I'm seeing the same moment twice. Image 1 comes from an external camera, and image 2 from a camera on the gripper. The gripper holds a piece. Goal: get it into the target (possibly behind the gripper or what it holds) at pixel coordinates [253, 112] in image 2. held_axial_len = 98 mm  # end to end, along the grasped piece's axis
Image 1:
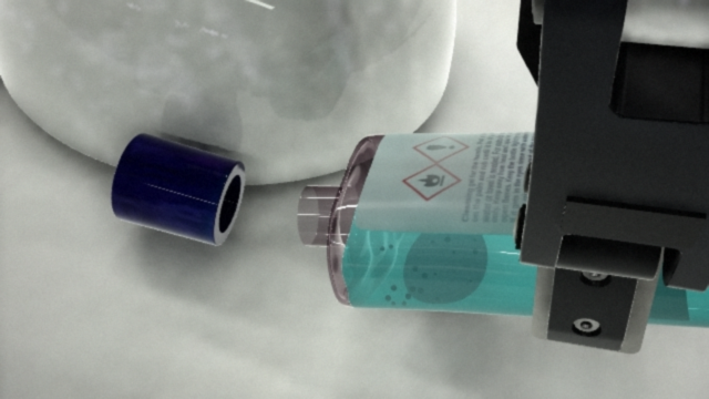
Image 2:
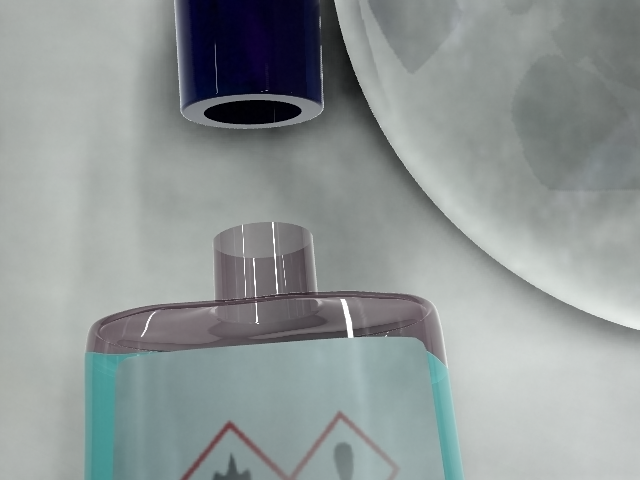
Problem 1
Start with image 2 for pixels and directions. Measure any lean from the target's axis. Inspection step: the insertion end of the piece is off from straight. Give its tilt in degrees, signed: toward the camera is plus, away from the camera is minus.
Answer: -17°

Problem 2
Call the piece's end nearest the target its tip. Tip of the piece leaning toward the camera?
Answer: No

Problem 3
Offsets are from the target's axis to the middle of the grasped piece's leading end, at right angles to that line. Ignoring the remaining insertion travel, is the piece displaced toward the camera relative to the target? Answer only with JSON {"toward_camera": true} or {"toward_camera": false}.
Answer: {"toward_camera": true}

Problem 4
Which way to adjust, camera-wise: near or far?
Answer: Far.

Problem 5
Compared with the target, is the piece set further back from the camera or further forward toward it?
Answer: Further forward
